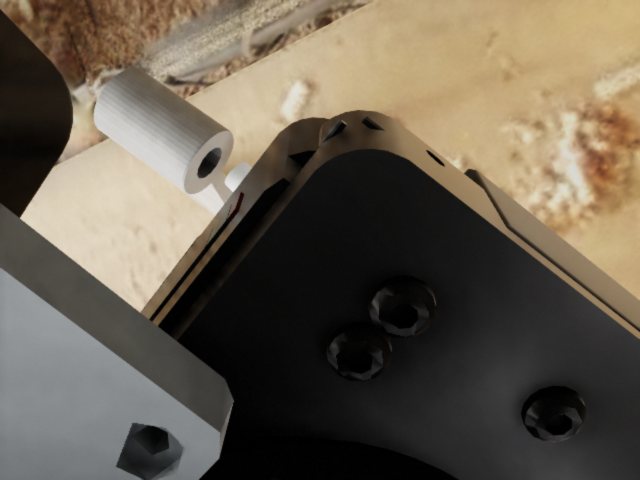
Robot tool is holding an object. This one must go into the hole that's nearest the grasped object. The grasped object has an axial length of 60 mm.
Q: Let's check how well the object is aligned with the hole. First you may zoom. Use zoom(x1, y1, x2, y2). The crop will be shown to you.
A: zoom(170, 110, 270, 210)
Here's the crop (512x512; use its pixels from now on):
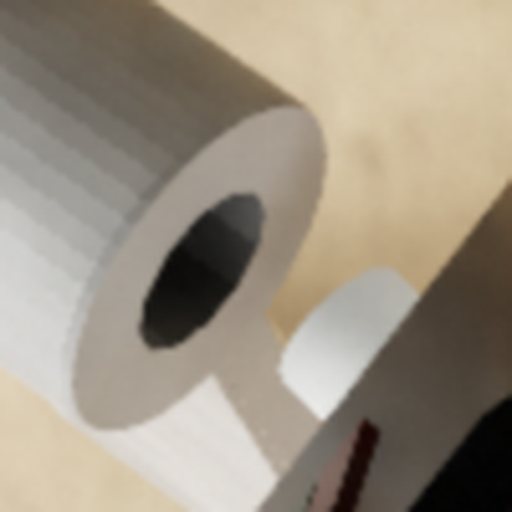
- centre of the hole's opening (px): [203, 271]
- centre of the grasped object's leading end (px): [339, 325]
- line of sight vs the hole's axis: 67 deg
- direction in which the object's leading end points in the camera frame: [-0.69, -0.69, 0.21]
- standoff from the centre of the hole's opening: 5.7 mm
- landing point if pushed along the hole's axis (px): [253, 265]
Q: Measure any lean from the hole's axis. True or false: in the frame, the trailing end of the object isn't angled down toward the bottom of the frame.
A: False
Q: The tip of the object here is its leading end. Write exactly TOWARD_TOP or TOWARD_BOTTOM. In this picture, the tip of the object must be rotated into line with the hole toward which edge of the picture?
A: TOWARD_BOTTOM
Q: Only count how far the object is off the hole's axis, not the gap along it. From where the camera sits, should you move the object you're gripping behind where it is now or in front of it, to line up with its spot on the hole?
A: In front
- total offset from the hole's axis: 5.0 mm
